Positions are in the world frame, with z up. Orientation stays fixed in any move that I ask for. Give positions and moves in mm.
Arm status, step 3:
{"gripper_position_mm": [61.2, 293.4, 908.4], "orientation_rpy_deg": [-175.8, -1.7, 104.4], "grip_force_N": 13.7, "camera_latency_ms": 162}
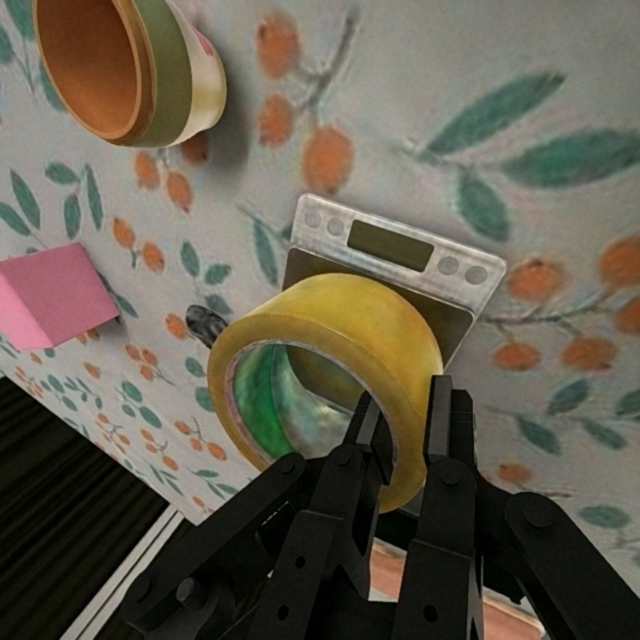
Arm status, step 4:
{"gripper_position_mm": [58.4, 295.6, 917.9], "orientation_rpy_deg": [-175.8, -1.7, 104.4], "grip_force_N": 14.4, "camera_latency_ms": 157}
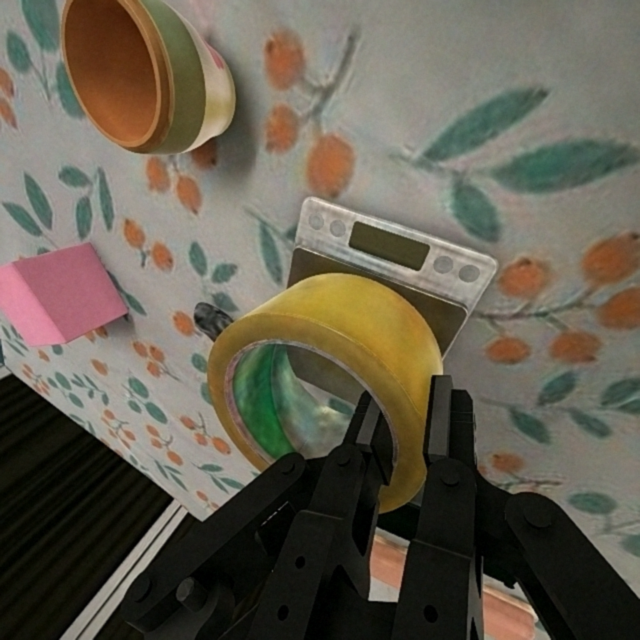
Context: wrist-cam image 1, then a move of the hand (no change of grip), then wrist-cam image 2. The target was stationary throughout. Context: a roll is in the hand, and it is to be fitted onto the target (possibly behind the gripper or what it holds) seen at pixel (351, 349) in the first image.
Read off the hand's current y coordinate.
295.6 mm
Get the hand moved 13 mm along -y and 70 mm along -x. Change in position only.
[-70.0, -13.0, 0.0]
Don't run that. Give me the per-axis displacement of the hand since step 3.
[-2.8, 2.2, 9.5]
